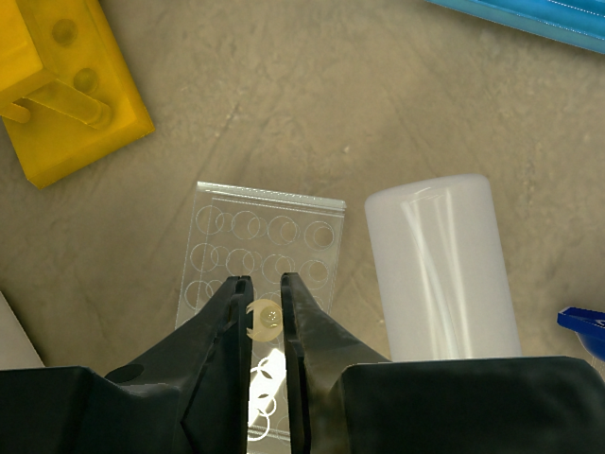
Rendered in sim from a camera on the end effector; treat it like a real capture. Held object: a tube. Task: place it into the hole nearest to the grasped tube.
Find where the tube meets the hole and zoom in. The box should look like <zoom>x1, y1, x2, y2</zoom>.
<zoom>210, 270, 310, 370</zoom>
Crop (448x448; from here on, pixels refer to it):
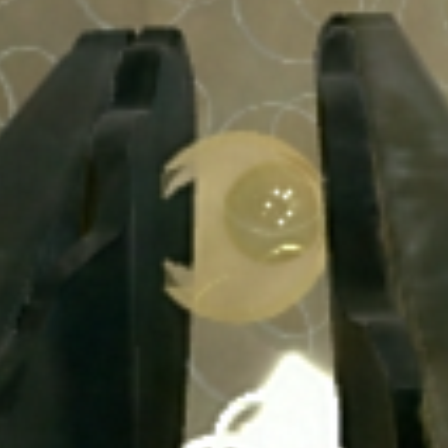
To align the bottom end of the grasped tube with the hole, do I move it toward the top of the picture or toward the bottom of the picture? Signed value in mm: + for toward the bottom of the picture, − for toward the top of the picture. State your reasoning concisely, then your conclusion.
Leading end at (275, 211), hole at (272, 168)
Gap along the axis ≈ 17.2 mm
Pushed straight in, it lands at (305, 186)
Its miss has a component of 16.9 px toward the bottom of the picture
Scale that way ≈ 9.38 px/mm
Offset = 16.9 / 9.38 = 1.8 mm
Final answer: -1.8
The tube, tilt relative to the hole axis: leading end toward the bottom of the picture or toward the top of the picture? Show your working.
Leading end at (275, 211)
50 mm back along its center line: (255, 220)
If it were straight, that would be at (148, 315)
The difference has a component of 95.5 px toward the top of the picture
At about 13.37 px/mm, that's 95.5 / 13.37 = 7.1 mm
Its rear end leans asin(7.1 / 50) = 8° that way, so its leading end points toward the bottom of the picture
Final answer: down
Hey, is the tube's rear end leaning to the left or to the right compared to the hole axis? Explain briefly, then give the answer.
Leading end at (275, 211)
50 mm back along its center line: (255, 220)
If it were straight, that would be at (148, 315)
The difference has a component of 102.7 px to the right
At about 13.01 px/mm, that's 102.7 / 13.01 = 7.9 mm
Its rear end leans asin(7.9 / 50) = 9° that way, so its leading end points to the left
Final answer: right
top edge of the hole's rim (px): (272, 105)
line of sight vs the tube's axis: 2 degrees
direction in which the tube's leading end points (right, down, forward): [-0.03, 0.18, 0.98]
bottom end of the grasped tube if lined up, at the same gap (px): (239, 192)
